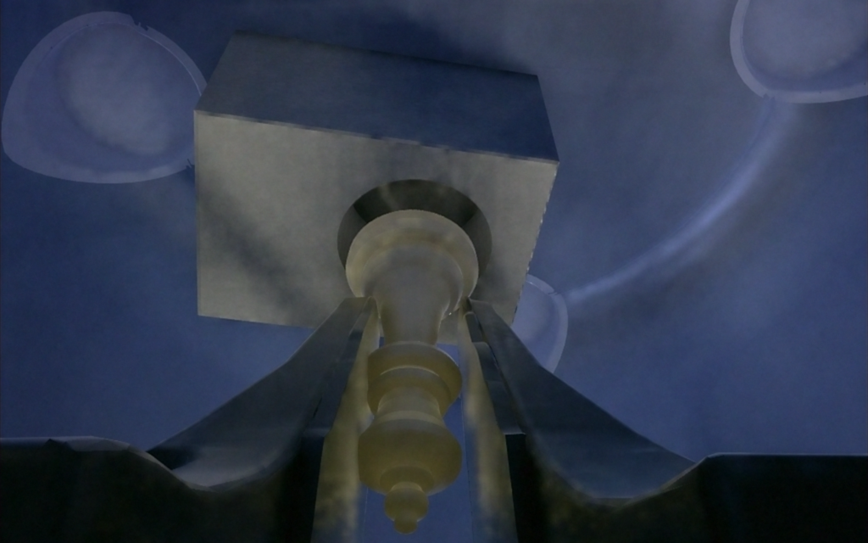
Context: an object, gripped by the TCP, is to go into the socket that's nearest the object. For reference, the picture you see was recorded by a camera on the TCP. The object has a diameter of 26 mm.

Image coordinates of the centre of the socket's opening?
(414, 246)

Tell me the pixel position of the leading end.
(412, 262)

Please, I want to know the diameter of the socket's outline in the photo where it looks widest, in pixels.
155 px

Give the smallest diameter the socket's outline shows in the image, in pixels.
126 px

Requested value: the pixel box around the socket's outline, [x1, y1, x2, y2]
[336, 179, 491, 305]

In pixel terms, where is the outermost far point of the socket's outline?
(413, 306)

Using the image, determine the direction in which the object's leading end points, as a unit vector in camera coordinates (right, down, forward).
[-0.01, -0.62, 0.79]

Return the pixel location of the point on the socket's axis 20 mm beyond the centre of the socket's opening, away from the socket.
(413, 311)

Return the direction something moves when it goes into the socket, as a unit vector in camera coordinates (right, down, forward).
[0.00, -0.60, 0.80]

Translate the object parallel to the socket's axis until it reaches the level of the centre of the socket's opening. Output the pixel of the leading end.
(412, 259)

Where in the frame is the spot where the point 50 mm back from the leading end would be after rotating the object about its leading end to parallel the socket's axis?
(406, 460)

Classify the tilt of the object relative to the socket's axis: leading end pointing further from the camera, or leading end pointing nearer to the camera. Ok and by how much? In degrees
nearer, 1°

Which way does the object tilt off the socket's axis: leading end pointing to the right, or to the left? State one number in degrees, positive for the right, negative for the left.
0

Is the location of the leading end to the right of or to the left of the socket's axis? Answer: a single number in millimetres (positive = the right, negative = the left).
-0.3

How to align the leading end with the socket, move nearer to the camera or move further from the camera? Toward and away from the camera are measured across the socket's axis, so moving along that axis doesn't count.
nearer

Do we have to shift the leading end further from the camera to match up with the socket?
no
